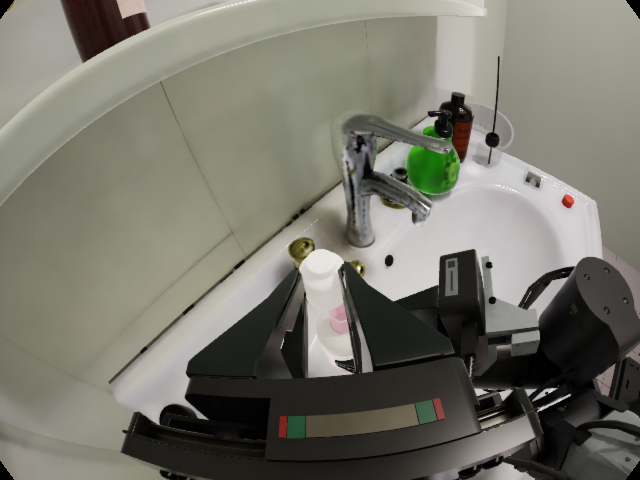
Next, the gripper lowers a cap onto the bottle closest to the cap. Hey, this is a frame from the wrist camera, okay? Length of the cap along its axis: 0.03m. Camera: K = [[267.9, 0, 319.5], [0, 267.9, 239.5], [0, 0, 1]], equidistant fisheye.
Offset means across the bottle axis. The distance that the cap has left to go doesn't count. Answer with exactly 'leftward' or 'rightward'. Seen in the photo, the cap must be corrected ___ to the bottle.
rightward
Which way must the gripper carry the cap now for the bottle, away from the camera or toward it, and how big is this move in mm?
Away from the camera, 2 mm.
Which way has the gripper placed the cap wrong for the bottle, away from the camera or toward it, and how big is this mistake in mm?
Toward the camera, 2 mm.
